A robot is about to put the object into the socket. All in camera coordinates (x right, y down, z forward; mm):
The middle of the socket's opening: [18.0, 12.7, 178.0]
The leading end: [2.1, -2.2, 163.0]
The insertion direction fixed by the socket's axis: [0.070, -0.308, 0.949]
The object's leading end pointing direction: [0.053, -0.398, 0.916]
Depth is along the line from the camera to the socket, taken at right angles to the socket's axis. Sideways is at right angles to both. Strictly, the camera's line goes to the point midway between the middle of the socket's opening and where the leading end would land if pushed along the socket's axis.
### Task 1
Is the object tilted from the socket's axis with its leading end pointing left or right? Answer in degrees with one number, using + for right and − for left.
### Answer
-1.1
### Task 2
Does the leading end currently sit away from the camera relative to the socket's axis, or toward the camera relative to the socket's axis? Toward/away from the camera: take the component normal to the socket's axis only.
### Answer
toward
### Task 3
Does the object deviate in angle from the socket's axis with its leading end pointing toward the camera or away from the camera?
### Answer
toward
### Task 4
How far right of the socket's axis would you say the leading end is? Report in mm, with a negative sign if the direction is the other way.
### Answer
-15.6
